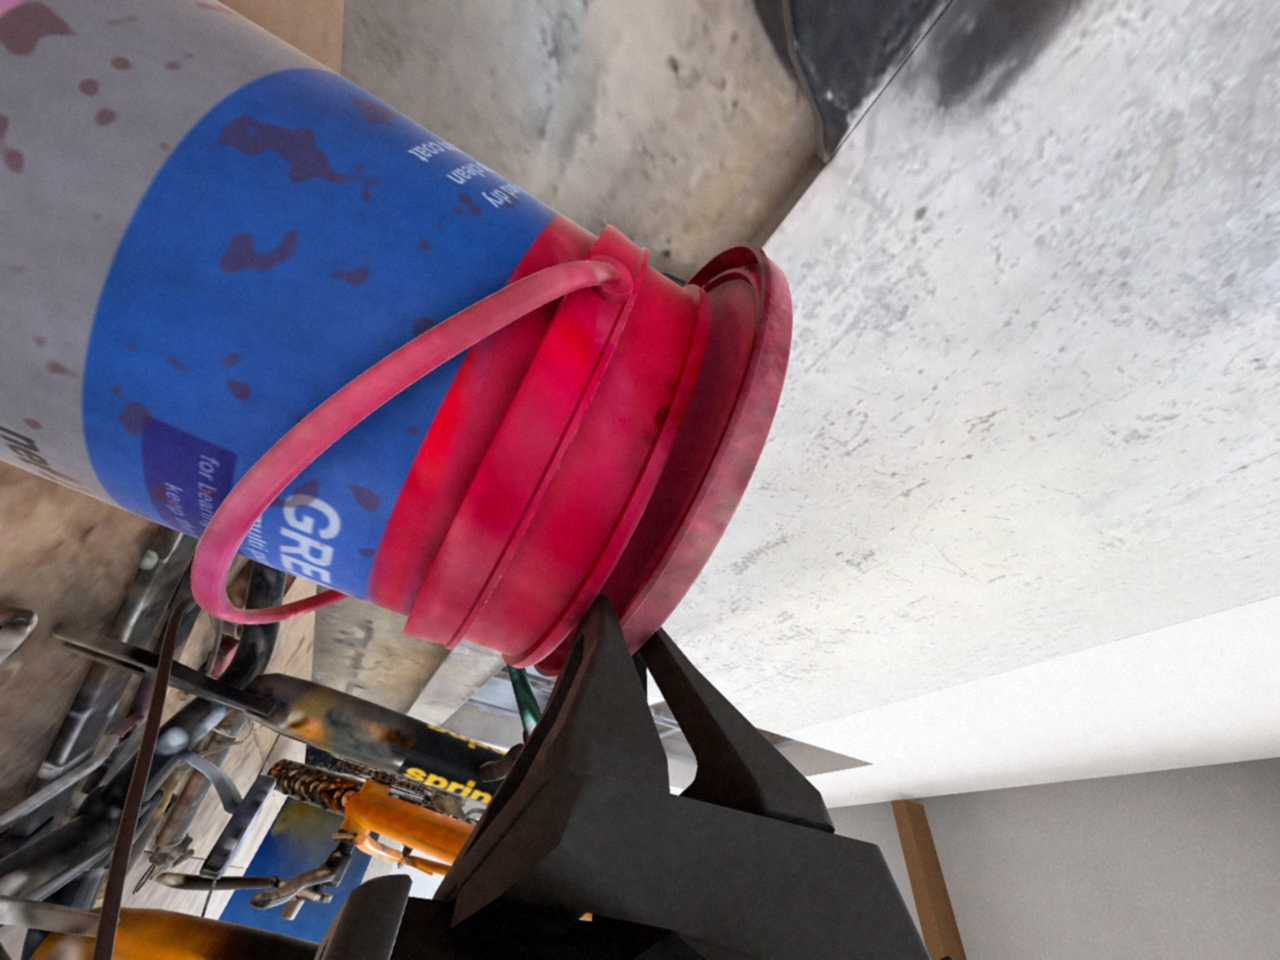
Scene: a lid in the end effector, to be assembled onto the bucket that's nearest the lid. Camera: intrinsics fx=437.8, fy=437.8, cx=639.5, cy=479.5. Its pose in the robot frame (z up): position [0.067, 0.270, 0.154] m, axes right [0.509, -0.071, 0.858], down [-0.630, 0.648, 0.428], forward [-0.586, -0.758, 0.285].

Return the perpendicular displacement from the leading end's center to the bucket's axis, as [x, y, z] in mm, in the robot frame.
[-19.9, -0.9, 0.0]
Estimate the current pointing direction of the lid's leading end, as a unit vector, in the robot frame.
[-0.01, 0.02, -1.00]
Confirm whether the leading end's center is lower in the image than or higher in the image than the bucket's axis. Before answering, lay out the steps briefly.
Leading end at [620, 450], bucket at [596, 471]
Gap along the axis ≈ 3.5 mm
Pushed straight on, it lands at [614, 447]
Its miss has a component of 29.8 px up in the image
Scale that way ≈ 1.96 px/mm
Offset = 29.8 / 1.96 = 15.2 mm
Answer: Higher
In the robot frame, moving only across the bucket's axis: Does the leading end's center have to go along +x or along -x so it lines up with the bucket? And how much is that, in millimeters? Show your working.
Move down in the image ≈ 15.2 mm, along [-0.79, 0.61, 0.00]
Move farther from the camera ≈ 12.7 mm, along [-0.61, -0.79, 0.00]
x: 15.2 × -0.79 + 12.7 × -0.61 = -19.8 mm
Answer: 19.8 mm -x
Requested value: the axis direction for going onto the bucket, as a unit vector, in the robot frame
[0.00, 0.00, -1.00]
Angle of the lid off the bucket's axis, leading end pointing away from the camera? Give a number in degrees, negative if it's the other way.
-1
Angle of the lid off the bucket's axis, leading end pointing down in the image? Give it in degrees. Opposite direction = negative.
1
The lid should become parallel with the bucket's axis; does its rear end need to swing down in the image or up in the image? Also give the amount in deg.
1° down
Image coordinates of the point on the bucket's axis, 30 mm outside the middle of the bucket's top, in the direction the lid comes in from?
[645, 495]
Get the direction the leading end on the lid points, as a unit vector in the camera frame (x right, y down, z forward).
[-0.86, -0.41, -0.30]
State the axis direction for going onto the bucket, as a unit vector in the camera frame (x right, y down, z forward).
[-0.86, -0.43, -0.29]
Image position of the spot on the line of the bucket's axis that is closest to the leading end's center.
[602, 474]
